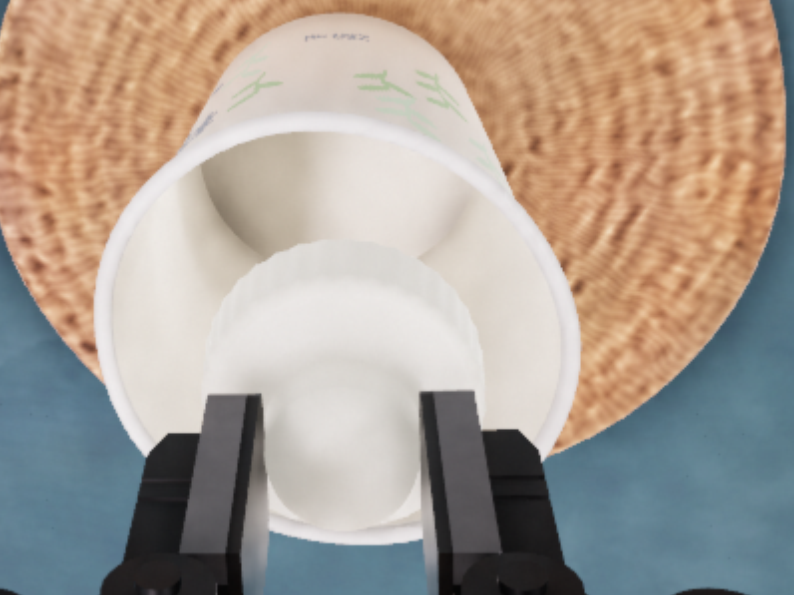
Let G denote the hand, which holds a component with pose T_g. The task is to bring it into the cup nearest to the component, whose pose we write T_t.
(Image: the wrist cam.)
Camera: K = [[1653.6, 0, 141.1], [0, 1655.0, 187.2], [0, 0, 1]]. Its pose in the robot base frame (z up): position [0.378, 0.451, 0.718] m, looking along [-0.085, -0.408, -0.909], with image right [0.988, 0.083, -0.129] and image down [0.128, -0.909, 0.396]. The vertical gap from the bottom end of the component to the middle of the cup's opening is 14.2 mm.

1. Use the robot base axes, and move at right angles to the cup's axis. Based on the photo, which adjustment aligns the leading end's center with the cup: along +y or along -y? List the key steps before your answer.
Move right ≈ -1.0 mm, along [1.00, 0.09, 0.00]
Move to the far side ≈ 4.5 mm, along [0.09, -1.00, 0.00]
y: -1.0 × 0.09 + 4.5 × -1.0 = -4.6 mm
Final answer: -y
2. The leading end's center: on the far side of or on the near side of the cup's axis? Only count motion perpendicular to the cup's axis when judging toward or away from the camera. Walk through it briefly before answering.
Leading end at [342, 365], cup at [335, 344]
Gap along the axis ≈ 14.2 mm
Pushed straight in, it lands at [344, 318]
Its miss has a component of 27.0 px to the near side
Scale that way ≈ 5.93 px/mm
Offset = 27.0 / 5.93 = 4.6 mm
Final answer: Near side
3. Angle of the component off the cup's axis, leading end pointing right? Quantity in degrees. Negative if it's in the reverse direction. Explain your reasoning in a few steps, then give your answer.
Leading end at [342, 365]
30 mm back along its center line: [341, 472]
If it were straight, that would be at [337, 484]
The difference has a component of 3.3 px right
At about 8.13 px/mm, that's 3.3 / 8.13 = 0.4 mm
Its tail end leans asin(0.4 / 30) = 1° that way, so its leading end points left
Final answer: -1
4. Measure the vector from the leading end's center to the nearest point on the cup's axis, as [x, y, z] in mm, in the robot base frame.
[-0.6, -4.6, 0.0]
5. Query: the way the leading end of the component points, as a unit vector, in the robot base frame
[-0.01, -0.06, -1.00]
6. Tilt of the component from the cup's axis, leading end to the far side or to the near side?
Far side
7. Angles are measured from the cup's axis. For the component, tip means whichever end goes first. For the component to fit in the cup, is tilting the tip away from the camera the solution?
No
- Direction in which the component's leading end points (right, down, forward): [0.12, -0.34, 0.93]
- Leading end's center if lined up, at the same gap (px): [333, 393]
